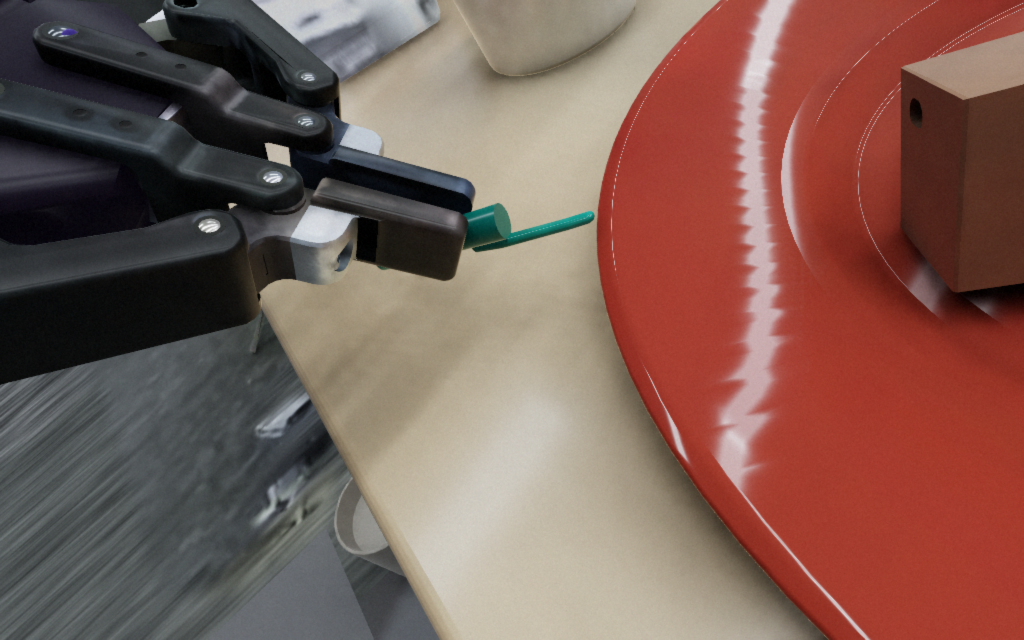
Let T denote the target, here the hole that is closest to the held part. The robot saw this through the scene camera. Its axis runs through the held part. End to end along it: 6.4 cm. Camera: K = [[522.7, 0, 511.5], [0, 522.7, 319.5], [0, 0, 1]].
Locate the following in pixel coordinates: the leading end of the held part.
[594, 215]
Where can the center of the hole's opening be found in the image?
[915, 112]
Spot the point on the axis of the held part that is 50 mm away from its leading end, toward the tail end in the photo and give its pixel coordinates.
[426, 261]
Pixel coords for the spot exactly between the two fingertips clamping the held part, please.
[464, 234]
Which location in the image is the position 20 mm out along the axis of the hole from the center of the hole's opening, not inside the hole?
[797, 143]
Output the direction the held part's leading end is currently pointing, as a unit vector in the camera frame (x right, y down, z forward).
[0.88, -0.17, -0.43]
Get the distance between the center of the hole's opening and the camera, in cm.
13.1 cm
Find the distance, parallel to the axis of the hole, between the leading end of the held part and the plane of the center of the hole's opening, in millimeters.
64.5 mm
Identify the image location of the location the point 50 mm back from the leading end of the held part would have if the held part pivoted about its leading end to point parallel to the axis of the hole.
[421, 257]
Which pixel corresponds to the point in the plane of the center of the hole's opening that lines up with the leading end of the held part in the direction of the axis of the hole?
[915, 137]
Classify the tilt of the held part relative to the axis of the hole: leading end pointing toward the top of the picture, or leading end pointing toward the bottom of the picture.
up
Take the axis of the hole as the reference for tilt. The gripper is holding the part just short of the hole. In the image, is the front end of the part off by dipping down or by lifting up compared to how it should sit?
up
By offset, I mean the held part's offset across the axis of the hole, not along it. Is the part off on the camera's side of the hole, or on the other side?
the other side
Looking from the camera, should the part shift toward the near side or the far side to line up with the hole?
Near side
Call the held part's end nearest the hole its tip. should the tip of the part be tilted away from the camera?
yes
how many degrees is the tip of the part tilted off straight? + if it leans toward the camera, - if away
+2°
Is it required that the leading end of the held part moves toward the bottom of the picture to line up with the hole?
no
